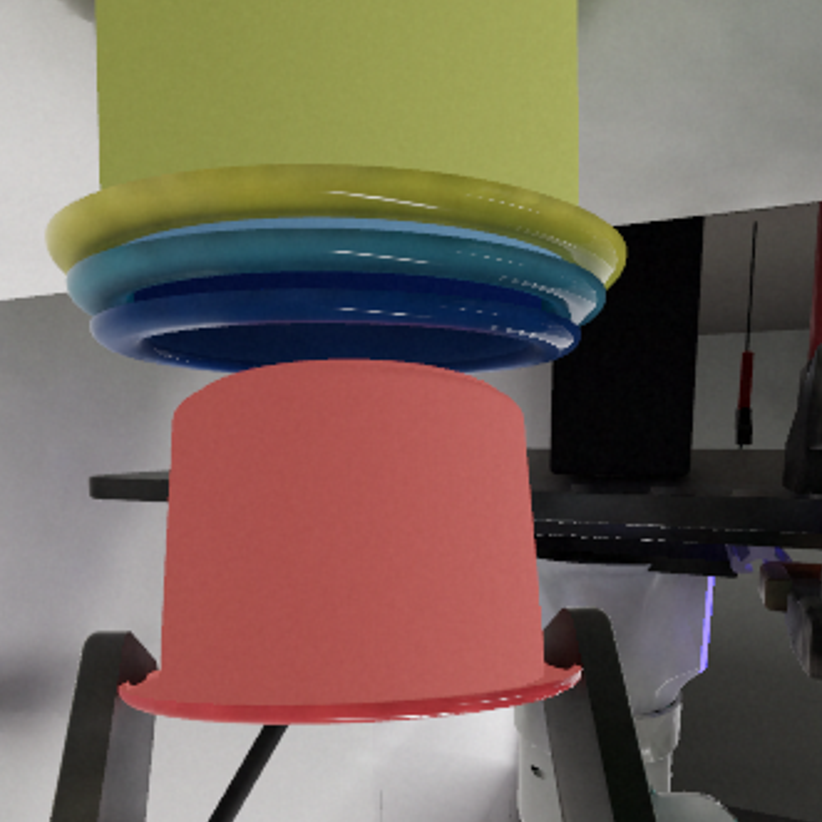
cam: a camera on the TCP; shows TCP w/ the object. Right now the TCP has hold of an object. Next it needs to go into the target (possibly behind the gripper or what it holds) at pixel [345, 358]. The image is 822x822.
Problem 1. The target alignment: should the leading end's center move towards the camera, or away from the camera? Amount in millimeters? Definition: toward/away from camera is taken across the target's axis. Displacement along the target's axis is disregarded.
Unclear from this view: somewhere between 9.0 mm towards and 5.0 mm away. I'd look again from closer, or from another side.
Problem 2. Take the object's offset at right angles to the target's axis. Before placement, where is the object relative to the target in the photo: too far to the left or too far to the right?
It's too far to the right.
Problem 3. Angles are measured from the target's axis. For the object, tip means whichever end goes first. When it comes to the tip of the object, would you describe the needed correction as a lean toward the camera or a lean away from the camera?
Toward
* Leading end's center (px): [352, 414]
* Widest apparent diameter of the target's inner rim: 400 px
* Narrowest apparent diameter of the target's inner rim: 51 px
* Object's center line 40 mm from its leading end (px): [356, 659]
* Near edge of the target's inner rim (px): [343, 325]
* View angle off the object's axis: 74 deg
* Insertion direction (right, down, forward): [0.00, -0.99, -0.14]
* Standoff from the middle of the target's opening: 9.1 mm
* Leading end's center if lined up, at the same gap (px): [346, 414]
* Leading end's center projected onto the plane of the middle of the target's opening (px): [351, 358]
